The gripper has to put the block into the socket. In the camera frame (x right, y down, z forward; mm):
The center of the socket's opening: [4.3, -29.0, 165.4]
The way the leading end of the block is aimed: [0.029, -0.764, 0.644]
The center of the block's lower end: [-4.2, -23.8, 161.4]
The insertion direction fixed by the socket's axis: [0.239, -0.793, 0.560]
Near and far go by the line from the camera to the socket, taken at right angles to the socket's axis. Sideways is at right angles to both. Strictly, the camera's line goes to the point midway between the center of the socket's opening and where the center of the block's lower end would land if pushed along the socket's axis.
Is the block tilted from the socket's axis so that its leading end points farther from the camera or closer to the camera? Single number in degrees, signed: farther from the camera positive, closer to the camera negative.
+8
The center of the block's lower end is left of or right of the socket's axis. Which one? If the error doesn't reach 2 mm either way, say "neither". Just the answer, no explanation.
left
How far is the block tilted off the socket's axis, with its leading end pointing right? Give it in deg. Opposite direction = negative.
-11
